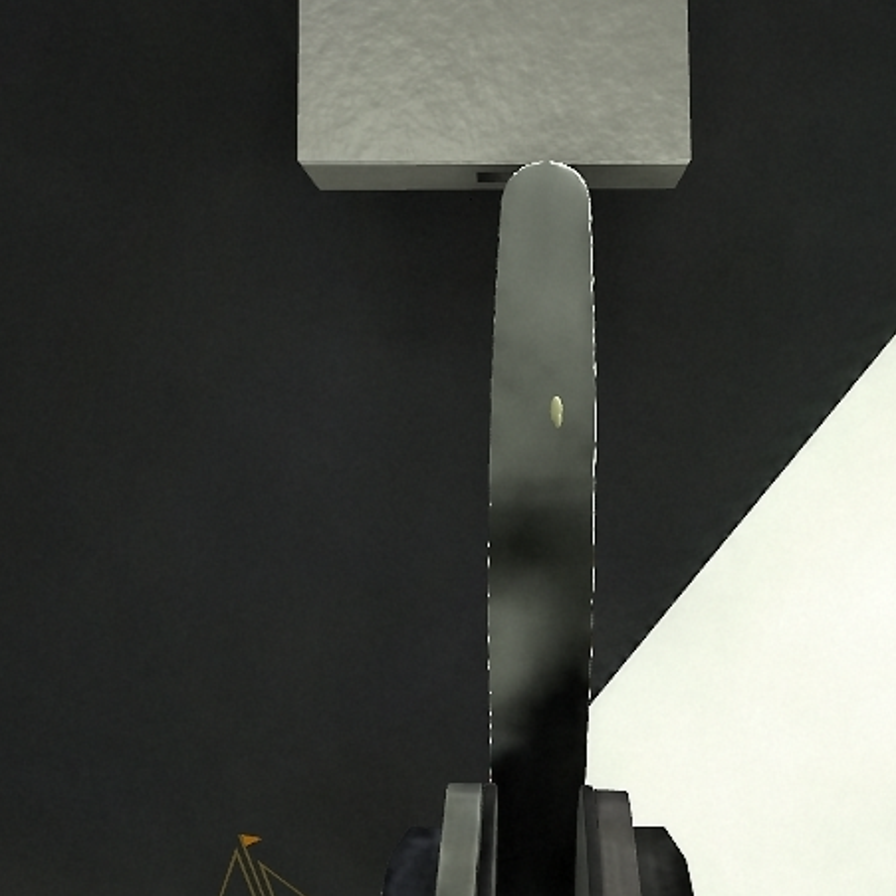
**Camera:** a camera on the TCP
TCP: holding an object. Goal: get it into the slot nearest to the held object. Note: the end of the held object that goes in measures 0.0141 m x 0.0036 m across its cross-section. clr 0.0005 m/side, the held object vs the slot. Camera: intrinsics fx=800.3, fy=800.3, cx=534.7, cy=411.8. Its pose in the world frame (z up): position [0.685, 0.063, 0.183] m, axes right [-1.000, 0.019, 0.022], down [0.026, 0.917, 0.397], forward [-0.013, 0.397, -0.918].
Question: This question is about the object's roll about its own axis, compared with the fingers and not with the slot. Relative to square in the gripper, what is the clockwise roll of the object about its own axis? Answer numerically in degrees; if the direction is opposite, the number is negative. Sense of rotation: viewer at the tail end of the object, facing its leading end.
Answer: -5
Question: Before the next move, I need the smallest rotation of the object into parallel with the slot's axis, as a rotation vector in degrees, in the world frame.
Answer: [6, -1, 1]
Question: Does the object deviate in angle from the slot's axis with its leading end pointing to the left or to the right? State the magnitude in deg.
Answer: 1° right
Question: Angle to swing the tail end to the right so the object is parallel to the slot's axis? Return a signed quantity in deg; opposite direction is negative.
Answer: +1
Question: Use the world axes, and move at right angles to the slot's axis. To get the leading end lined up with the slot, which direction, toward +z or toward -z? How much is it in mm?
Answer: 7.1 mm -z
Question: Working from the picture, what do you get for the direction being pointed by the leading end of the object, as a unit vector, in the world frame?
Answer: [-0.03, -0.93, -0.36]
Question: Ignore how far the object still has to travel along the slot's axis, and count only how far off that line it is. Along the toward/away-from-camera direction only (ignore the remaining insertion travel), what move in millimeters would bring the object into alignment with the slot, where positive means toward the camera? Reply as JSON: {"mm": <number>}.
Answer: {"mm": -7.9}
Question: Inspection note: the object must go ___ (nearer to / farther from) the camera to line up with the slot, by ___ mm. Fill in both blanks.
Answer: Farther from, 7.9 mm
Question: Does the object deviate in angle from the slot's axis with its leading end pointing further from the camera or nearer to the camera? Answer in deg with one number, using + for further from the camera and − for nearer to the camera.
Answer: -6
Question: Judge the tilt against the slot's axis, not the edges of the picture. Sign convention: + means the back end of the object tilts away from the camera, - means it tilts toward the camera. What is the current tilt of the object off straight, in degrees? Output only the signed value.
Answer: +6
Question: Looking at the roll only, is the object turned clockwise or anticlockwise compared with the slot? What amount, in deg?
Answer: 6° anticlockwise
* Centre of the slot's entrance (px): [526, 177]
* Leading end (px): [546, 165]
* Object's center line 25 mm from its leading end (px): [545, 345]
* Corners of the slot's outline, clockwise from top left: [475, 171], [578, 171], [576, 182], [476, 182]
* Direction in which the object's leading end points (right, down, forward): [0.01, -1.00, -0.04]
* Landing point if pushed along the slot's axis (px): [546, 156]
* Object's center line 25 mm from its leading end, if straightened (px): [548, 343]
